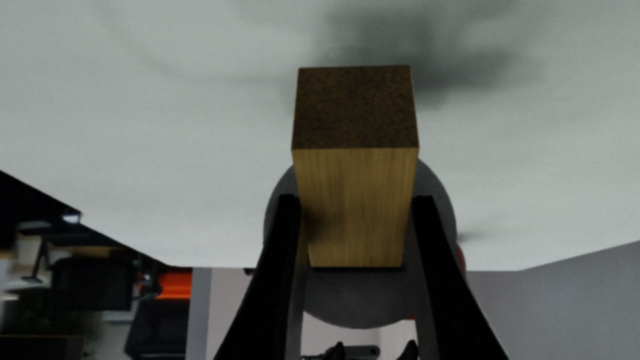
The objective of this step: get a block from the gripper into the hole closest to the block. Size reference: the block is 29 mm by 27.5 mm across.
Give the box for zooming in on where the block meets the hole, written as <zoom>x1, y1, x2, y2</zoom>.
<zoom>240, 50, 490, 300</zoom>
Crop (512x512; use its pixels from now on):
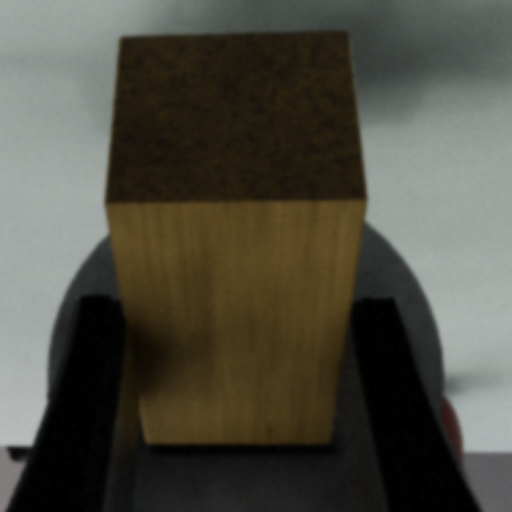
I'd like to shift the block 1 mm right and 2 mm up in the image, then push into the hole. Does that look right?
No. Tilt the block's back end 20.2° down in the image, pivoting on its leading end. Then make that move, and push it straight in.
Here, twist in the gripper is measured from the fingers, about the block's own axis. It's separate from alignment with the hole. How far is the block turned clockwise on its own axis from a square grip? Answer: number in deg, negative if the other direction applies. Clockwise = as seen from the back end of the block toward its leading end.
1.0
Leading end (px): (236, 367)
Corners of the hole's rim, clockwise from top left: (150, 280), (333, 277), (341, 454), (149, 455)
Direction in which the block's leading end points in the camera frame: [0.06, 0.59, 0.80]
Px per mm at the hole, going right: 5.9
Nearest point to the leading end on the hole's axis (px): (243, 356)
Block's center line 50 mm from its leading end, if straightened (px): (235, 288)
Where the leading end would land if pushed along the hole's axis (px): (236, 375)
